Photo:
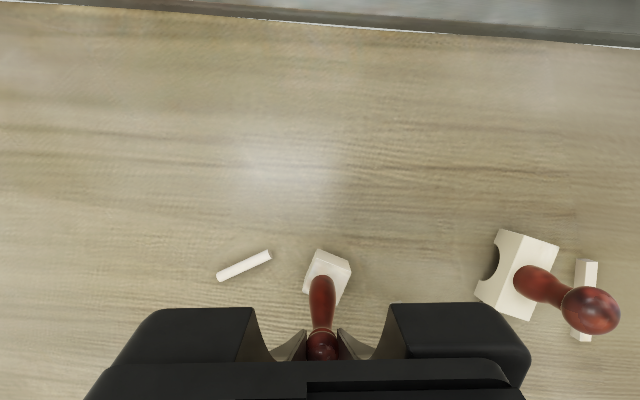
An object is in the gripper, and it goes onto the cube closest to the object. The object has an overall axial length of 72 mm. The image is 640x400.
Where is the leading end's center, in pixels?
(322, 285)
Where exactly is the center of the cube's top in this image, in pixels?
(326, 282)
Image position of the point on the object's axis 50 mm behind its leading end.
(322, 332)
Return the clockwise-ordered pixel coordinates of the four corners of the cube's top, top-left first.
(316, 257), (352, 272), (337, 307), (301, 292)
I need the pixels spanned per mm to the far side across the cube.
1.3
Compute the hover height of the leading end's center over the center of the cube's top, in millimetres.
3.2 mm
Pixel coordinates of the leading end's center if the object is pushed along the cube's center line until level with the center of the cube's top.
(322, 283)
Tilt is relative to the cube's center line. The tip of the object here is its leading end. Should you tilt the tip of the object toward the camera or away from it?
away
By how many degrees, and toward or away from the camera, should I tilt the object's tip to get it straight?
9 degrees, away from the camera.
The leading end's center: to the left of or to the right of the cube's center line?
Left
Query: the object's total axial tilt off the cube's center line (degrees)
9°
